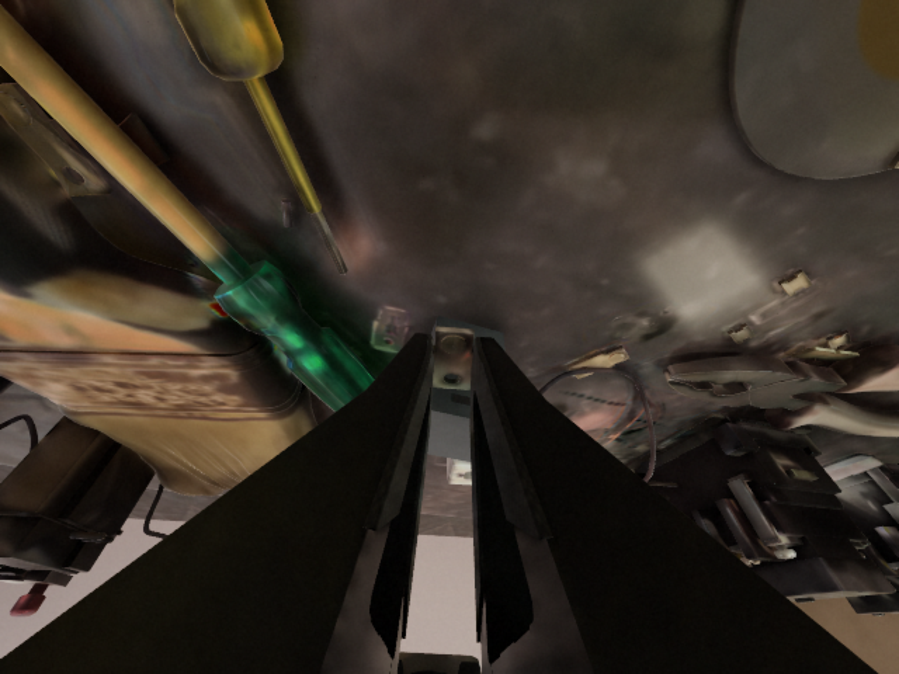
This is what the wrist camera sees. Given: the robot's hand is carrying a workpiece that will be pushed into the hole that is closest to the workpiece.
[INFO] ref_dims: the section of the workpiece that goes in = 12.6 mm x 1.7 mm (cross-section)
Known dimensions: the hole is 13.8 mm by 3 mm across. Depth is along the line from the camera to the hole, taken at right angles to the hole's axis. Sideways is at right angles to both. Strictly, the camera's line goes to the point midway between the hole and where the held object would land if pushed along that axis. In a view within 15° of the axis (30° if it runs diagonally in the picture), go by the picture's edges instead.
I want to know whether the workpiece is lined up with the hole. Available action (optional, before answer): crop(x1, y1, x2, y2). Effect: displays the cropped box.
crop(380, 290, 550, 460)
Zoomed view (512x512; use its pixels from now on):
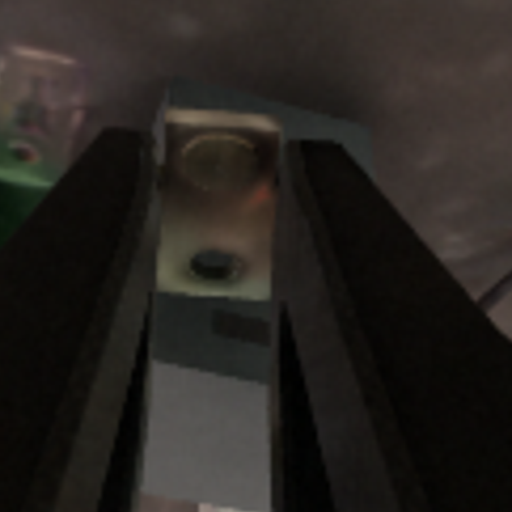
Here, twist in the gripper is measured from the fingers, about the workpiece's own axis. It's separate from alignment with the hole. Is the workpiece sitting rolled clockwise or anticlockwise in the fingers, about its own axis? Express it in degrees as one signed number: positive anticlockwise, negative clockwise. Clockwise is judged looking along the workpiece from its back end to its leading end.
-2
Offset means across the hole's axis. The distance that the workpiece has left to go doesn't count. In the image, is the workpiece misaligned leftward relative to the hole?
Yes
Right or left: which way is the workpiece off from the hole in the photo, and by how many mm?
Left, 8.8 mm
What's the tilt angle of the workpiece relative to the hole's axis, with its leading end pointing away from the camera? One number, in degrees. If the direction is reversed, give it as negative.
+8
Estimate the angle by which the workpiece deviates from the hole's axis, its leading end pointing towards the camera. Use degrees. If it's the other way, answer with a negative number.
-8
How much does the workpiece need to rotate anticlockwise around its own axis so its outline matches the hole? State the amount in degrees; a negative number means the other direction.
0
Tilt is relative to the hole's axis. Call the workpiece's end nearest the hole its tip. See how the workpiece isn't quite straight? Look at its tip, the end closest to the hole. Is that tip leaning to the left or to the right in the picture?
Right
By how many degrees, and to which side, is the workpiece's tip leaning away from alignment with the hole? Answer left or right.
13 degrees, right
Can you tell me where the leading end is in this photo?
(211, 290)
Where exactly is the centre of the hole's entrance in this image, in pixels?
(279, 336)
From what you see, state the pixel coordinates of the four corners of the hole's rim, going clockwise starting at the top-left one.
(221, 311), (335, 337), (337, 360), (220, 334)
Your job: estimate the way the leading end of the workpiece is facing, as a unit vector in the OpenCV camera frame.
[-0.04, 0.69, 0.72]
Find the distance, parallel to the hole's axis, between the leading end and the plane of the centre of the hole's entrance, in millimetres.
5.9 mm
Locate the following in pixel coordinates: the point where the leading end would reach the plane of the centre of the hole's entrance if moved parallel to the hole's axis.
(195, 319)
